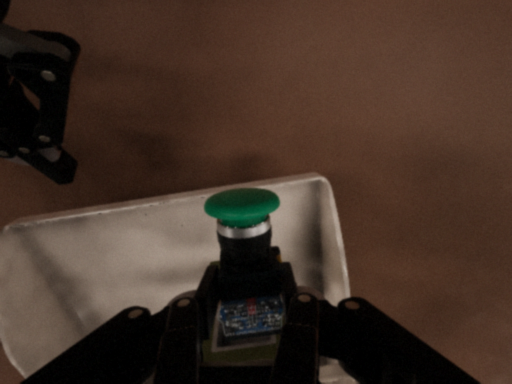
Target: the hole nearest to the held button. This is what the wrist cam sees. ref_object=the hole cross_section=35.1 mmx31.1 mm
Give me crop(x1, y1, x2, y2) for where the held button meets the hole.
crop(70, 74, 380, 384)
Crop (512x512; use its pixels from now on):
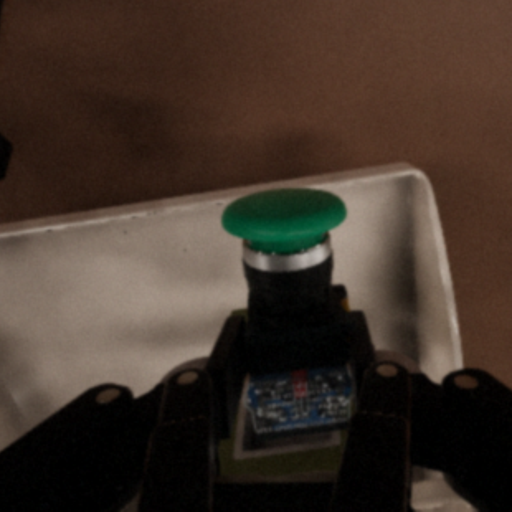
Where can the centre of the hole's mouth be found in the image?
(287, 410)
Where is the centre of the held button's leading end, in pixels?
(300, 404)
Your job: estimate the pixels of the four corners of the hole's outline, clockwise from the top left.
(248, 385), (326, 374), (332, 439), (241, 452)
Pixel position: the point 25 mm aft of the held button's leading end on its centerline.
(295, 345)
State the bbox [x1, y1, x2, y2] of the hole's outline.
[241, 374, 332, 452]
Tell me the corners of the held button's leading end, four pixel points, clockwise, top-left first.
(256, 382), (336, 372), (351, 429), (256, 442)
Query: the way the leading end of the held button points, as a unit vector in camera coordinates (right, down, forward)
[0.07, 0.96, 0.27]
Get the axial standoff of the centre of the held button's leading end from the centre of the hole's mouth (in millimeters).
19.0
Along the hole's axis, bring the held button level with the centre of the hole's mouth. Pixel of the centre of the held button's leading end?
(308, 437)
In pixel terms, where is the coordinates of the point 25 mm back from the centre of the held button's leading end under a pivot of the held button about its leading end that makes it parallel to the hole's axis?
(288, 354)
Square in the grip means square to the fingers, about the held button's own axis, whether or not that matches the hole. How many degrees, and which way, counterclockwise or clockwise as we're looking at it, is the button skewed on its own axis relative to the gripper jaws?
7 degrees counterclockwise
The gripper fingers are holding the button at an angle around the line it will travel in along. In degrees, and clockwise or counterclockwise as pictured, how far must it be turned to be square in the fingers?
7 degrees, clockwise
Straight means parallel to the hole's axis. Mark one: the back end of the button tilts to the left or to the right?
right
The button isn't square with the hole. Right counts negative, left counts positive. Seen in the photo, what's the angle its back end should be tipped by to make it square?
7°
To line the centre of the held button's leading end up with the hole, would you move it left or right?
left
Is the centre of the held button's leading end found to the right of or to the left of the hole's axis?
right
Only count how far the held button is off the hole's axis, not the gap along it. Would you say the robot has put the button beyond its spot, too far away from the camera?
No
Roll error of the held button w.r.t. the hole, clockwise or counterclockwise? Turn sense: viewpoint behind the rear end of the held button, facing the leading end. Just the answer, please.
counterclockwise
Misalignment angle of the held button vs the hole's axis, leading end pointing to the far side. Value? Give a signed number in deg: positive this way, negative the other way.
-8
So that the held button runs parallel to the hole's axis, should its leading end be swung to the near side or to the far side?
far side
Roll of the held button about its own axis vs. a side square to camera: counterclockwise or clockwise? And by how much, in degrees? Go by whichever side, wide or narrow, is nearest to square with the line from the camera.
2° counterclockwise
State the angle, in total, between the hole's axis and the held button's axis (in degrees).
11
